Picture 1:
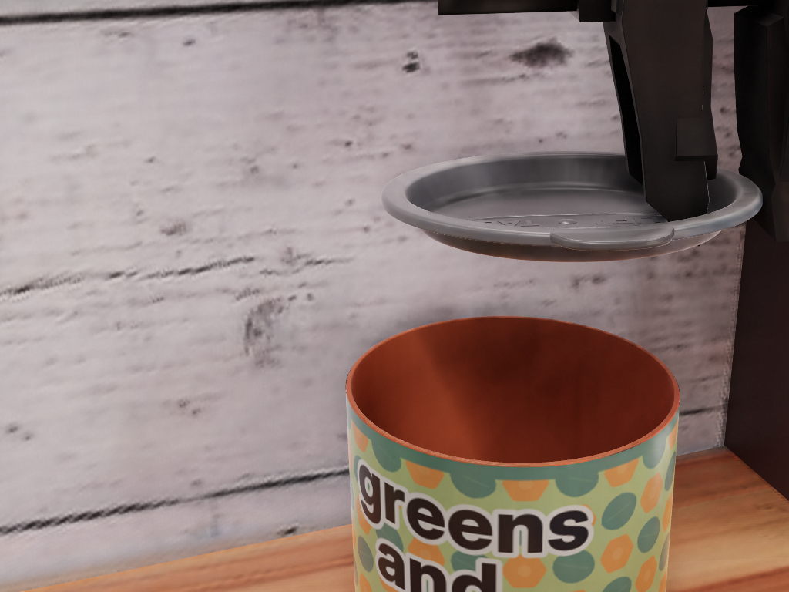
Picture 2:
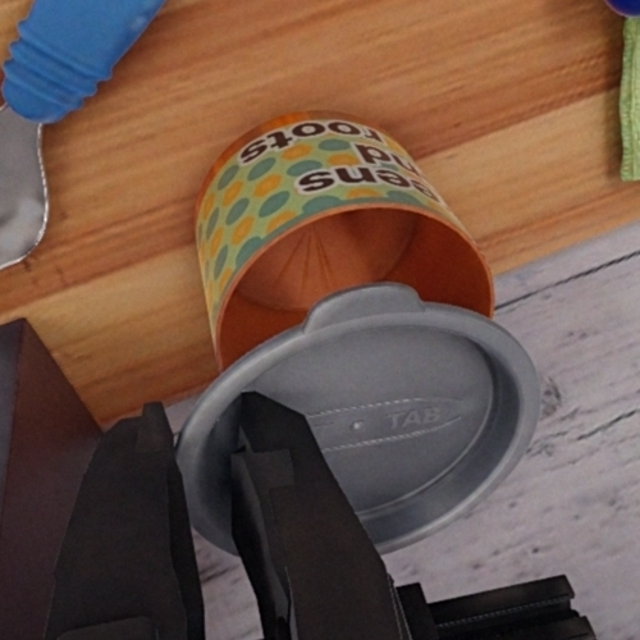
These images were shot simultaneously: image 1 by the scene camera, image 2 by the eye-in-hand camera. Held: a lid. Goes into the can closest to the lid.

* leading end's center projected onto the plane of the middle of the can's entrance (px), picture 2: (321, 318)
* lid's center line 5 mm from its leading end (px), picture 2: (364, 446)
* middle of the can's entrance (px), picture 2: (360, 330)
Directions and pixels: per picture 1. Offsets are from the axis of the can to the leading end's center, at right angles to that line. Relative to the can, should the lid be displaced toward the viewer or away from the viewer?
Away from the viewer
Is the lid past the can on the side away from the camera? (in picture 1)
No
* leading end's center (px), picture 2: (357, 424)
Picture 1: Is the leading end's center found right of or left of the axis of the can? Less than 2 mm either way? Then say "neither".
right
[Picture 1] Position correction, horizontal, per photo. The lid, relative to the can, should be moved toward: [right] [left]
Left
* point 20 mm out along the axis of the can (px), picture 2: (384, 390)
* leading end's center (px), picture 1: (567, 224)
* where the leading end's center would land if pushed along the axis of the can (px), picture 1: (560, 391)
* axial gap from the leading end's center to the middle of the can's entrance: 33 mm
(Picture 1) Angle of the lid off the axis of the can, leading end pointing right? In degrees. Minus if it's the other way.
1
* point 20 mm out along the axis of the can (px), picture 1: (513, 284)
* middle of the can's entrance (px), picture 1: (511, 381)
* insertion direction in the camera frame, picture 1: [0.01, 0.92, 0.38]
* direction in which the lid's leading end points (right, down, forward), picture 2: [-0.27, -0.58, 0.77]
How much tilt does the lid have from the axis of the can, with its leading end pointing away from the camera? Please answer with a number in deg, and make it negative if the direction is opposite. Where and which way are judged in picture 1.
-5
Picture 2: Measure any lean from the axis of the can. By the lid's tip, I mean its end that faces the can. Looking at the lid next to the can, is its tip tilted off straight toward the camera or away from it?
Its tip is tilted off toward the camera.
